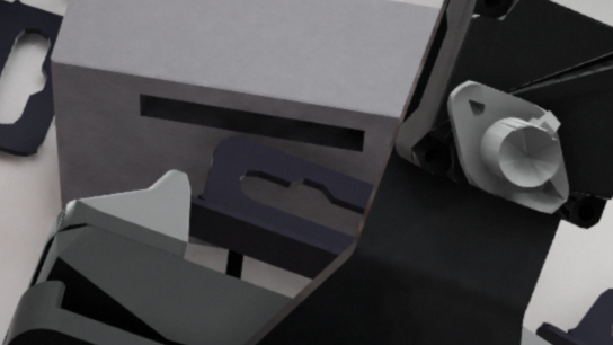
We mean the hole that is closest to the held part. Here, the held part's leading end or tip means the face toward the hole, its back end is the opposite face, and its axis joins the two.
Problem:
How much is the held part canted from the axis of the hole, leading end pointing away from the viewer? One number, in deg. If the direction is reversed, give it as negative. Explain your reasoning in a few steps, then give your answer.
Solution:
Leading end at (316, 167)
20 mm back along its center line: (301, 241)
If it were straight, that would be at (298, 249)
The difference has a component of 7.4 px toward the viewer
At about 3.0 px/mm, that's 7.4 / 3.0 = 2.5 mm
Its back end leans asin(2.5 / 20) = 7° that way, so its leading end points away from the viewer
Final answer: +7

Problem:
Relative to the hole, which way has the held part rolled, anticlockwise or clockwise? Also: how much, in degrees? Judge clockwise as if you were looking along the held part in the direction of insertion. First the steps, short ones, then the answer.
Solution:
Across its leading end, its midline runs from (227, 135) to (405, 199)
Matched to the hole, that would run from (222, 153) to (411, 181)
So it's rolled about 16° clockwise
Final answer: 16° clockwise

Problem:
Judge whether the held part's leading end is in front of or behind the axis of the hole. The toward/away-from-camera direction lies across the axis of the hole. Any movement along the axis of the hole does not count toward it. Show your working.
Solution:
Leading end at (316, 167), hole at (251, 123)
Gap along the axis ≈ 12.8 mm
Pushed straight in, it lands at (327, 117)
Its miss has a component of 22.4 px toward the viewer
Scale that way ≈ 3.06 px/mm
Offset = 22.4 / 3.06 = 7.3 mm
Final answer: in front

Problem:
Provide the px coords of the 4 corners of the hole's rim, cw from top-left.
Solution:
(139, 93), (364, 130), (362, 152), (140, 115)

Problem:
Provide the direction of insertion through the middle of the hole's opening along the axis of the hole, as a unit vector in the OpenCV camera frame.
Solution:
[0.20, -0.78, 0.60]

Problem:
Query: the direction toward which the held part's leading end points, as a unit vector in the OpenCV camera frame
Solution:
[0.17, -0.70, 0.69]

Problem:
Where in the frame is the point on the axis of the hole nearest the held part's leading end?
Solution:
(239, 172)
